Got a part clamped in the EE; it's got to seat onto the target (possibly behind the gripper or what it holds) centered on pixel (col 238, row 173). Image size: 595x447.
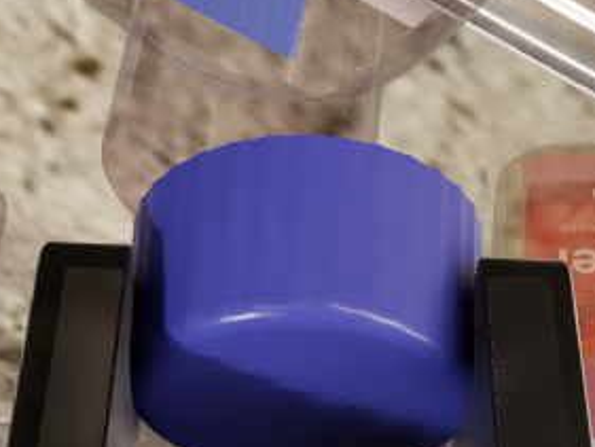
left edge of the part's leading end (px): (132, 227)
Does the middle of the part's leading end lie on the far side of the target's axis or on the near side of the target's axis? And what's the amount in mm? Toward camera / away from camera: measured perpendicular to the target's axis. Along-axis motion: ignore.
2.4 mm to the near side
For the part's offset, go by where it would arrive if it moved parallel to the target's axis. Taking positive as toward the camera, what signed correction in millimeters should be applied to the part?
-2.4 mm
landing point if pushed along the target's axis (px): (316, 167)
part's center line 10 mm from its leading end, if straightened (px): (296, 330)
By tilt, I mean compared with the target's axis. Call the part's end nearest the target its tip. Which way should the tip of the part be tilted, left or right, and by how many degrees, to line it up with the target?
Right, 4 degrees
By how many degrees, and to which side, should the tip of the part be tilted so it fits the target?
4° to the right
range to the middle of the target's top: 14.9 cm
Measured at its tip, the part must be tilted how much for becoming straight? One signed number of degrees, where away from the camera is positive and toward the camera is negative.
+6°
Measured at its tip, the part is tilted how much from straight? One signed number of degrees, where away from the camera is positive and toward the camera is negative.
-6°
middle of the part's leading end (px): (307, 241)
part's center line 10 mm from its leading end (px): (303, 338)
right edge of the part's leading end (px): (480, 254)
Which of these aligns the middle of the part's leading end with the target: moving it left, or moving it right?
left
